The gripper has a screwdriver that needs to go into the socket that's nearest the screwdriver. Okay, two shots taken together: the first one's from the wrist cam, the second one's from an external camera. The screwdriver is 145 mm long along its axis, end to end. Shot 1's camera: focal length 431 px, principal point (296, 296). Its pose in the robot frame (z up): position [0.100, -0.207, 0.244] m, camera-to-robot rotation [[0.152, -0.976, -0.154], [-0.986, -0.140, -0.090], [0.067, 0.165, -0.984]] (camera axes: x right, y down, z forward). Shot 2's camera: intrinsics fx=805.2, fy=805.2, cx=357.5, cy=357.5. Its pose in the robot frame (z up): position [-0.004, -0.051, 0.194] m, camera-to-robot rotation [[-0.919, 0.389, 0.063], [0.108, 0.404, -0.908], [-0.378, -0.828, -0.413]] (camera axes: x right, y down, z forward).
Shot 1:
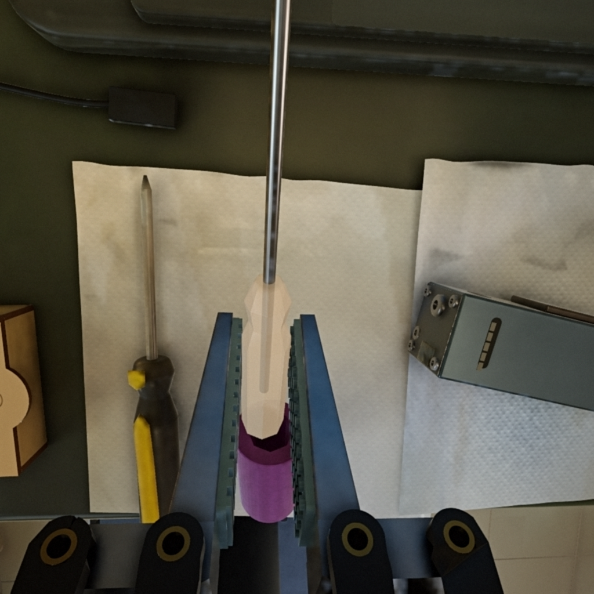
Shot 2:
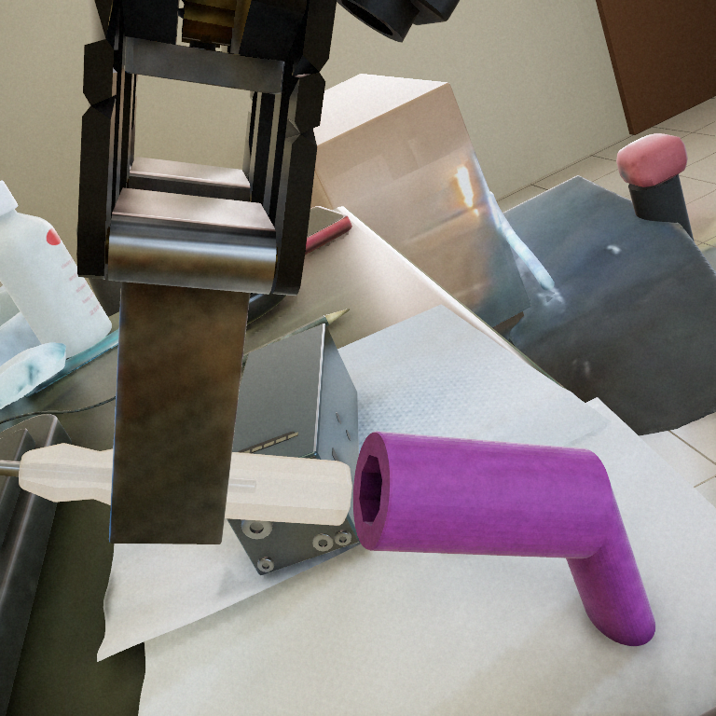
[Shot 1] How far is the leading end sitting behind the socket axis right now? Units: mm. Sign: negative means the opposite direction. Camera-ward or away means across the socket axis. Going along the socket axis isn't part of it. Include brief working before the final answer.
Shot 1: leading end at (262, 422), socket at (270, 430)
Shot 2: leading end at (345, 493), socket at (370, 489)
Let g be the gap along the axis, d the offset away from shot 1's camera, and s the offset to the right in shot 1
s ≈ -3.2 mm
In shot 1 it looks 3.2 mm out along the axis: 0.48 g + 0.88 d + 0.02 s = 3.2
In shot 2 it looks 6.0 mm out along the axis: 0.95 g + 0.15 d + 0.28 s = 6.0
Solving: g = 7.3 mm, d = -0.3 mm
=> -0.3
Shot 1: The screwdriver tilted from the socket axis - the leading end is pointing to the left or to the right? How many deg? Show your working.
Leading end at (262, 422)
50 mm back along its center line: (266, 338)
If it were straight, that would be at (261, 338)
The difference has a component of 4.9 px to the right
At about 3.24 px/mm, that's 4.9 / 3.24 = 1.5 mm
Its tail end leans asin(1.5 / 50) = 2° that way, so its leading end points to the left
=> Left, 2°
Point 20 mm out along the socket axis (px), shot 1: (271, 403)
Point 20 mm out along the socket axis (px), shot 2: (292, 485)
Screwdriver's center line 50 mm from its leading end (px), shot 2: (133, 477)
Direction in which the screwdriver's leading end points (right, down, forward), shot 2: [0.96, 0.12, 0.26]
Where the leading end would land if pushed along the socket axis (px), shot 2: (373, 494)
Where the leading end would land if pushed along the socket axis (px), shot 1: (262, 431)
